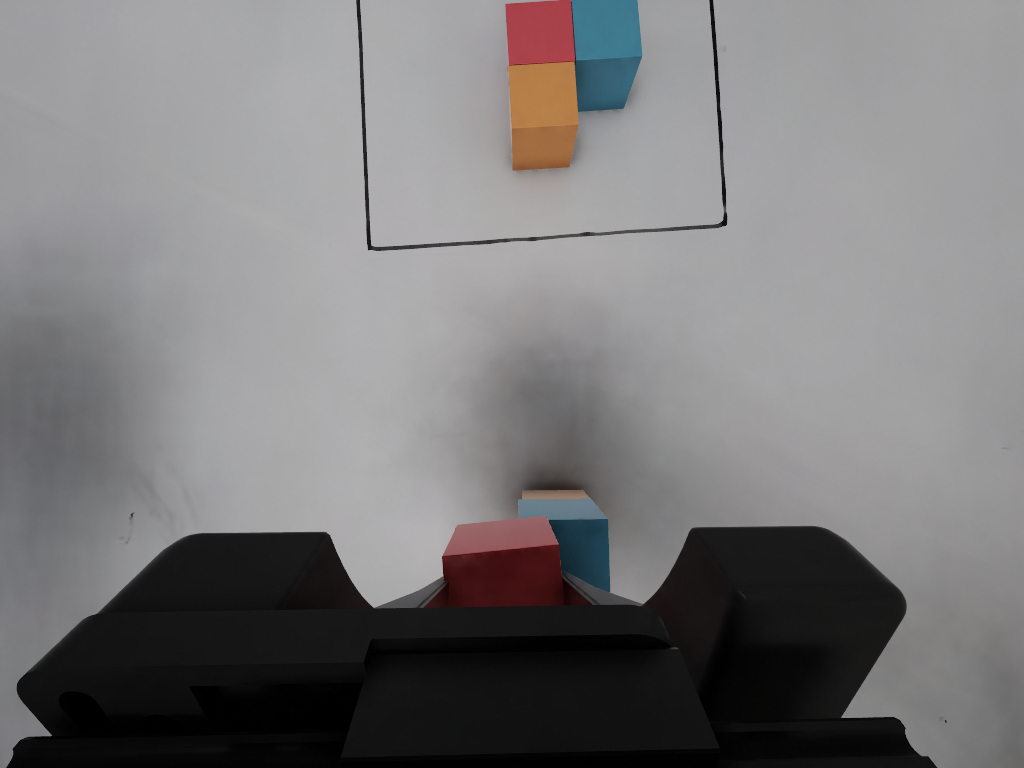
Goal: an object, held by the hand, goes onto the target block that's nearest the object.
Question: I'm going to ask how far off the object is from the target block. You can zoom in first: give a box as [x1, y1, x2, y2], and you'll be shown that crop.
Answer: [290, 388, 670, 768]
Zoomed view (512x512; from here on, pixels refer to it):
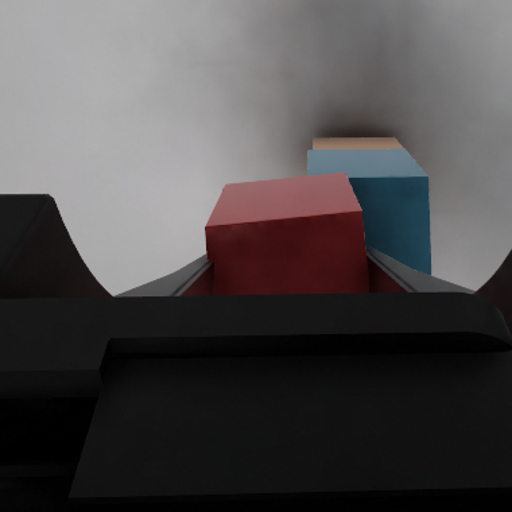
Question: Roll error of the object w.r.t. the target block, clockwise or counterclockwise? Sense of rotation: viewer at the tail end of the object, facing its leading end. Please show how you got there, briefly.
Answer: Across its leading end, its midline runs from [229, 247] to [351, 234]
Matched to the target block, that would run from [229, 242] to [352, 239]
So it's rolled about 4° counterclockwise
So: counterclockwise
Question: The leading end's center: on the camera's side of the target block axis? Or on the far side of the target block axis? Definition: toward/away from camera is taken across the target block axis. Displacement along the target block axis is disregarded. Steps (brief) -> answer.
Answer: Leading end at [290, 240], target block at [369, 239]
Gap along the axis ≈ 1.8 mm
Pushed straight on, it lands at [291, 238]
Its miss has a component of 9.8 px towards the camera
Scale that way ≈ 3.14 px/mm
Offset = 9.8 / 3.14 = 3.1 mm
So: camera's side
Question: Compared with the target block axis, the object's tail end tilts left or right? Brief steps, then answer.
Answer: Leading end at [290, 240]
30 mm back along its center line: [290, 283]
If it were straight, that would be at [287, 287]
The difference has a component of 3.8 px right
At about 3.76 px/mm, that's 3.8 / 3.76 = 1.0 mm
Its tail end leans asin(1.0 / 30) = 2° that way, so its leading end points left
So: right
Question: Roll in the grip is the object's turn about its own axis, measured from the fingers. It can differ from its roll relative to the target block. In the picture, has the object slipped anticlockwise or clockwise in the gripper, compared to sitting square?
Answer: anticlockwise
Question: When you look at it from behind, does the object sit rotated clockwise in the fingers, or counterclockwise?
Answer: counterclockwise
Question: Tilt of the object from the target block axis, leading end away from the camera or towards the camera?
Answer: away
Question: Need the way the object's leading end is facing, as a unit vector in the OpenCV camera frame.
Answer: [-0.02, 0.10, 0.99]
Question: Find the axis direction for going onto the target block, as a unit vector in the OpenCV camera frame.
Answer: [0.01, 0.07, 1.00]
